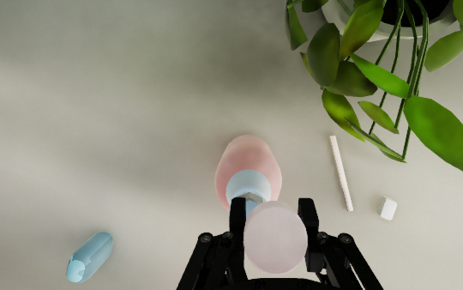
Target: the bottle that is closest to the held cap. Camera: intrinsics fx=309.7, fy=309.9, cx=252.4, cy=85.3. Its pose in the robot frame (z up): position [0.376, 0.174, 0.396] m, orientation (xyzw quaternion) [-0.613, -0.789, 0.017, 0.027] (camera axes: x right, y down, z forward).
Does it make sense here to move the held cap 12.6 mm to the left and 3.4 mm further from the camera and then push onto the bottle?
Not yet. Swing the held cap's tail end 9° further from the camera, pivoting on its leading end. Then make that move, and guide it straight on.

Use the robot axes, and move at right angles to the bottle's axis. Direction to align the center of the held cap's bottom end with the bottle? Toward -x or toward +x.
+x

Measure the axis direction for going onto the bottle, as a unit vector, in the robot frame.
[0.00, 0.00, -1.00]

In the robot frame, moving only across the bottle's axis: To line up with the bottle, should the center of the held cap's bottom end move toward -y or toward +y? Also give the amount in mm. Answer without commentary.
-y, 10.5 mm

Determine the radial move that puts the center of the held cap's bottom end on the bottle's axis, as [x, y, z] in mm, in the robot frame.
[7.7, -10.5, 0.0]
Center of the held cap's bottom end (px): (273, 231)
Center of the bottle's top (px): (249, 218)
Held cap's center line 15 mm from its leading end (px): (275, 239)
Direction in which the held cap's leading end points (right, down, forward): [0.00, 0.21, 0.98]
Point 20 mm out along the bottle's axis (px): (249, 231)
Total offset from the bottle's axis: 13.1 mm
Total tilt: 9°
